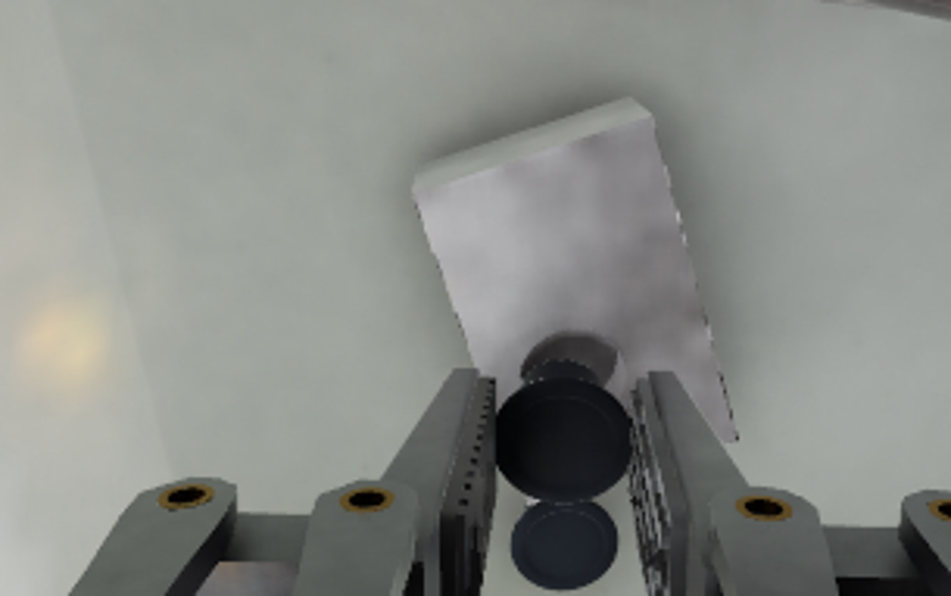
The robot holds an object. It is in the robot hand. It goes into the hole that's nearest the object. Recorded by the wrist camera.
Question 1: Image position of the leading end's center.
[562, 396]
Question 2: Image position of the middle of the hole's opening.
[572, 379]
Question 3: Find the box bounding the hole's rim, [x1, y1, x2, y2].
[520, 330, 625, 426]
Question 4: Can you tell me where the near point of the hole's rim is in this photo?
[560, 331]
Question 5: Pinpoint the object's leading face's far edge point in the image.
[571, 433]
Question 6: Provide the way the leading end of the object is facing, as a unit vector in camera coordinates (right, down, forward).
[0.05, -0.36, 0.93]
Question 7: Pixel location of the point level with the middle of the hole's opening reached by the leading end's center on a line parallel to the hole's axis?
[555, 370]
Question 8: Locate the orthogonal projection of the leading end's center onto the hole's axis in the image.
[580, 405]
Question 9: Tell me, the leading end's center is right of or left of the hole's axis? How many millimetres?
2.9 mm left
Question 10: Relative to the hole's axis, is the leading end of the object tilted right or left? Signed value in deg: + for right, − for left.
+7
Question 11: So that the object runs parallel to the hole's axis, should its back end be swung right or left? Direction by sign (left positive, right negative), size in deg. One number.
-7
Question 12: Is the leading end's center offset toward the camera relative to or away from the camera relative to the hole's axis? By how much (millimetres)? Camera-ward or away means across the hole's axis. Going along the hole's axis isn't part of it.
2.8 mm toward
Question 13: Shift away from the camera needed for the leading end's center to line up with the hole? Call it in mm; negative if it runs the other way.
+2.8
